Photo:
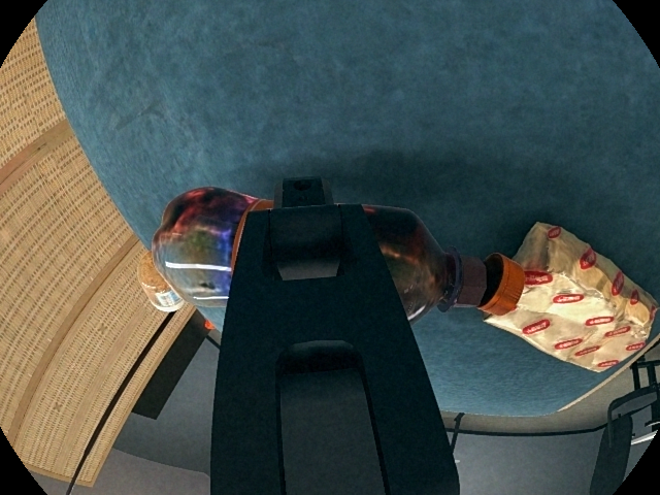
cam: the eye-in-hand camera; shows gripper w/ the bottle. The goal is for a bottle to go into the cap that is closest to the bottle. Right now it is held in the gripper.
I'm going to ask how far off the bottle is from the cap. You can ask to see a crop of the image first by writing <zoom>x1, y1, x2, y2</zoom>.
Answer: <zoom>370, 200, 550, 380</zoom>
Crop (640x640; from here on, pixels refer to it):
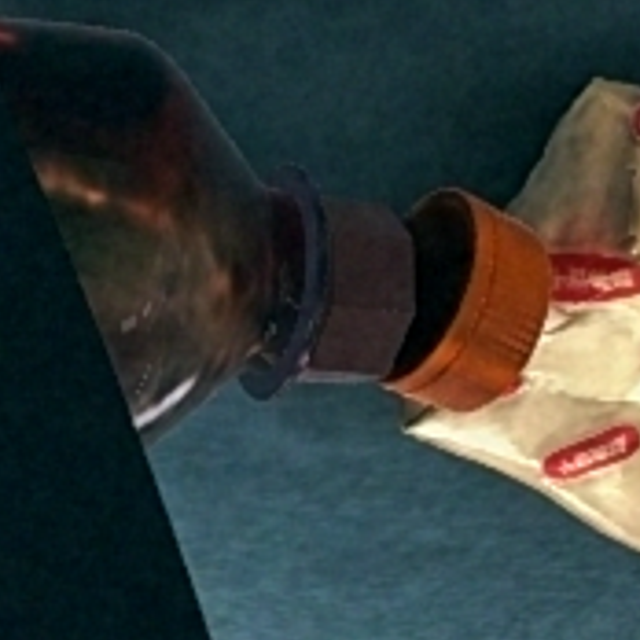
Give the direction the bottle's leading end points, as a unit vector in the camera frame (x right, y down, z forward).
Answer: [0.99, 0.13, -0.09]
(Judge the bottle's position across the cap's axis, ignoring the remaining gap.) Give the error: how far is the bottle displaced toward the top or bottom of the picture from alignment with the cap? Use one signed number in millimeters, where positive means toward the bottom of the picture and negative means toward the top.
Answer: +4 mm
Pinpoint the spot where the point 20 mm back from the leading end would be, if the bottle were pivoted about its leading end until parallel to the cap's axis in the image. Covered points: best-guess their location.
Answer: (252, 242)
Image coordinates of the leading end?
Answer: (372, 295)
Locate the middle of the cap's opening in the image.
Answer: (414, 284)
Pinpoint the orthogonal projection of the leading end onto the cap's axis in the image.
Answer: (369, 264)
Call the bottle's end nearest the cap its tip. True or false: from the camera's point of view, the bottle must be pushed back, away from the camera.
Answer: True
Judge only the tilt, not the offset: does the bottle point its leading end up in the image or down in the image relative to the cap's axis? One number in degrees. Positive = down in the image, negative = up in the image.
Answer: -15
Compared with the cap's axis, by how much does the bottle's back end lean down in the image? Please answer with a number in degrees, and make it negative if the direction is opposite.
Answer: 15
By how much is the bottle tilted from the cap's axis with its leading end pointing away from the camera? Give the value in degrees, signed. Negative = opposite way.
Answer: 2
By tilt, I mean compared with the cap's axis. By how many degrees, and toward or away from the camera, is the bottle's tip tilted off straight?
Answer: 2 degrees, away from the camera.
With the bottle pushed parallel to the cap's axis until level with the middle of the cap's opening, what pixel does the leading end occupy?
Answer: (418, 316)
